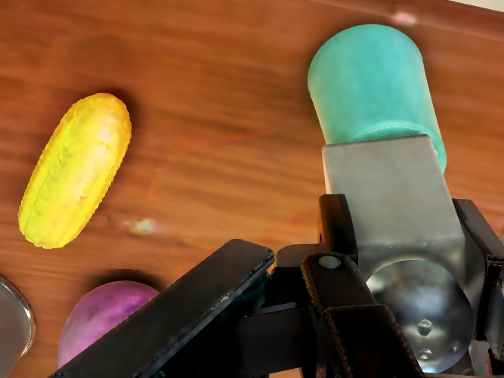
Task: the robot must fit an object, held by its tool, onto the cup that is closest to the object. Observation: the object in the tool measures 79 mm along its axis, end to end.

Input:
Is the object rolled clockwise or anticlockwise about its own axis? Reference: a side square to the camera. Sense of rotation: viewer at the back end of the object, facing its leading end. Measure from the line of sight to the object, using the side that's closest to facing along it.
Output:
clockwise
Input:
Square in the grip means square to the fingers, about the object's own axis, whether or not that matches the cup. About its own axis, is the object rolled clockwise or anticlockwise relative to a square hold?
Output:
anticlockwise
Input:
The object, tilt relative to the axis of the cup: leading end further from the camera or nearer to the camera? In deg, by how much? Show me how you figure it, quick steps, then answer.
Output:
Leading end at (377, 185)
50 mm back along its center line: (402, 273)
If it were straight, that would be at (406, 302)
The difference has a component of 25.4 px nearer to the camera
At about 2.53 px/mm, that's 25.4 / 2.53 = 10.0 mm
Its back end leans asin(10.0 / 50) = 12° that way, so its leading end points further from the camera
Final answer: 12° further
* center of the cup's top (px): (391, 170)
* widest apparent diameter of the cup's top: 110 px
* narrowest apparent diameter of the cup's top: 85 px
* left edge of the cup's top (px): (337, 183)
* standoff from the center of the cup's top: 6.5 mm
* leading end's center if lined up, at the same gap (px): (394, 182)
